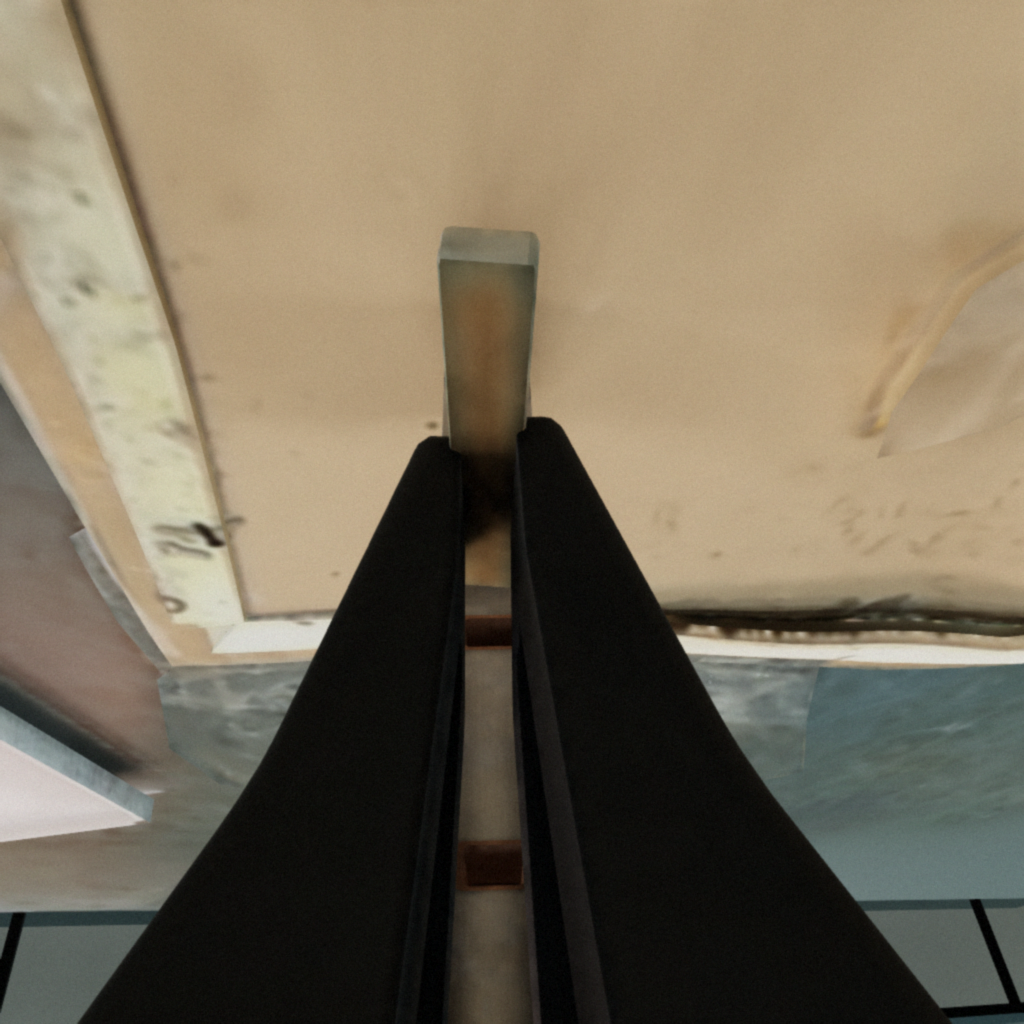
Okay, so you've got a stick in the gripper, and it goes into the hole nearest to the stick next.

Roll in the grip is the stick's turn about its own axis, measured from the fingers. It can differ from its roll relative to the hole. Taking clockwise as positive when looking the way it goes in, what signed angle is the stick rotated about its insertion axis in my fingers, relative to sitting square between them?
5.0°
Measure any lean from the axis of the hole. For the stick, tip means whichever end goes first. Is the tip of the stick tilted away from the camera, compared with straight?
Yes
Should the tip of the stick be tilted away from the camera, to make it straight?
No
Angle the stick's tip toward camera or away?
toward
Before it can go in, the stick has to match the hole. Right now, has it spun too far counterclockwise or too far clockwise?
clockwise
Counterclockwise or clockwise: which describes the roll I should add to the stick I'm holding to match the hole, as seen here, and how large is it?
Counterclockwise, 5.2°.
